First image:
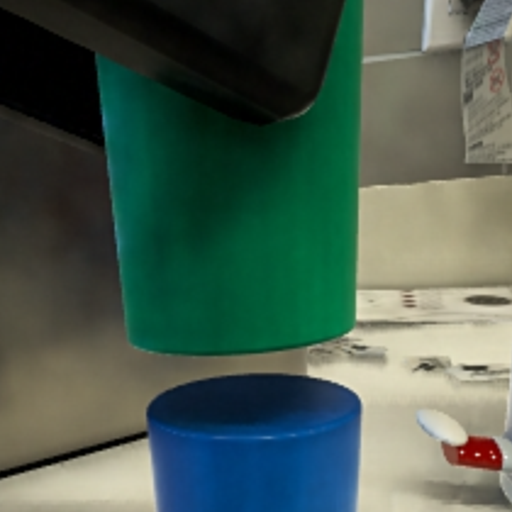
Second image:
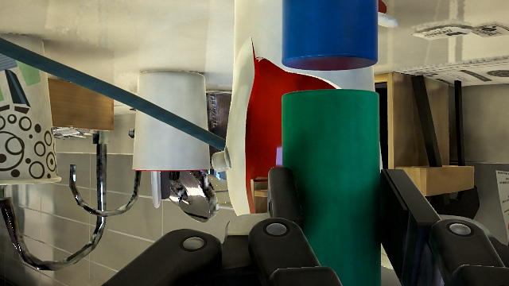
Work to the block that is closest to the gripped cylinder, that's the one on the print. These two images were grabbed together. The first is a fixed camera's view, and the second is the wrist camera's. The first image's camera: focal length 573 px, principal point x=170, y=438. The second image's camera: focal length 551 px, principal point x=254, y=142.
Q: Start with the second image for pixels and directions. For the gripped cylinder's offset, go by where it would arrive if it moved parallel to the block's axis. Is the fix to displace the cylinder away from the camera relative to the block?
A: Yes
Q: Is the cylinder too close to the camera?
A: Yes.
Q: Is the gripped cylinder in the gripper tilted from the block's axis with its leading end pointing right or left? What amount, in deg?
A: left, 1 degree
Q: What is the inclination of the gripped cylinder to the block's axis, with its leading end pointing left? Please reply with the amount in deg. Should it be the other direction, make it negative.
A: 1
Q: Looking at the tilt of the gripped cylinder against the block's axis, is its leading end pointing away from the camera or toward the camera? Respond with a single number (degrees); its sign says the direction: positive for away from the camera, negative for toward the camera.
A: 0
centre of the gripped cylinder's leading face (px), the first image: x=238, y=332
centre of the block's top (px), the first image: x=251, y=398
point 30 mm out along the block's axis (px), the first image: x=244, y=163
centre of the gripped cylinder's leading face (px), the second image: x=329, y=94
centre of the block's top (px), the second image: x=329, y=64
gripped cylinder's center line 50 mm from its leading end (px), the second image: x=331, y=257
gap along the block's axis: 9.5 mm
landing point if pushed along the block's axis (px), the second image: x=329, y=63
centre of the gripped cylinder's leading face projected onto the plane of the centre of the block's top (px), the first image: x=241, y=401
